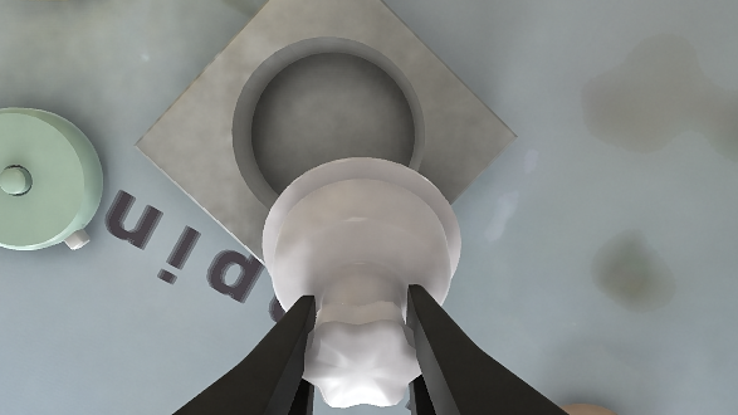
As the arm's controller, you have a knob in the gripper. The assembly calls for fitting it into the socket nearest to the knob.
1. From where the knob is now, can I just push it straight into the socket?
Not yet. Tilt the knob's rear end 21 deg up in the image, pivoting on its leading end. Shift the knob 10 mm left and 29 mm up in the image. Then guide it straight in.
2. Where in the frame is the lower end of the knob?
(361, 244)
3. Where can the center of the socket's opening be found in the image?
(329, 135)
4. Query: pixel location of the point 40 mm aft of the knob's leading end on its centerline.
(361, 358)
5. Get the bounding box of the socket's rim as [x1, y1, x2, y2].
[231, 36, 425, 230]
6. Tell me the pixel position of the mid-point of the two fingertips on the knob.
(361, 310)
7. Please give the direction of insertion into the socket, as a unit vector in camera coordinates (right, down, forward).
[-0.02, -0.11, 0.99]
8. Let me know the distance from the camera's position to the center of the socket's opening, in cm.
14.5 cm
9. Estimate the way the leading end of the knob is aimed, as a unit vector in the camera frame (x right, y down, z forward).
[-0.01, -0.46, 0.89]
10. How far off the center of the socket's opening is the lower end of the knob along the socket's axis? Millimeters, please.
Can't tell exactly when looking along the axis: about 7 to 23 mm. A look from the side would settle it.
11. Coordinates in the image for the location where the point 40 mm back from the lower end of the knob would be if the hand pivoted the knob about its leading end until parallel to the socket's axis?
(363, 291)
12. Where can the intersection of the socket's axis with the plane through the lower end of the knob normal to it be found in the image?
(325, 135)
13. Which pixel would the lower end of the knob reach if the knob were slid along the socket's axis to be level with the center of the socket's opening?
(361, 233)
